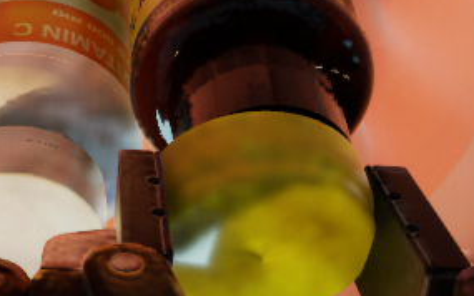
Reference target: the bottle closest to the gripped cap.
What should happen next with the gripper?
Tilt the gripped cap's tail end 4 degrees towards the camera, pivoting on its leading end. Move the gripped cap 2.8 mm right. Then push it straight on.

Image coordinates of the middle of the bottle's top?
[265, 175]

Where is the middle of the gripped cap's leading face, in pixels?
[252, 192]

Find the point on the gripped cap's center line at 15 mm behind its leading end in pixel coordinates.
[262, 256]

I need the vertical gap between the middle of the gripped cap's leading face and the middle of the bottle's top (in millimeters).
3.2 mm

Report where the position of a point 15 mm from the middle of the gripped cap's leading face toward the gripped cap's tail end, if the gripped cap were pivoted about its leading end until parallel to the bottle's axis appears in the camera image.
[261, 252]

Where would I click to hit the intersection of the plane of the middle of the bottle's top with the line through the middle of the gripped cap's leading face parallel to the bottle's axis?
[250, 180]
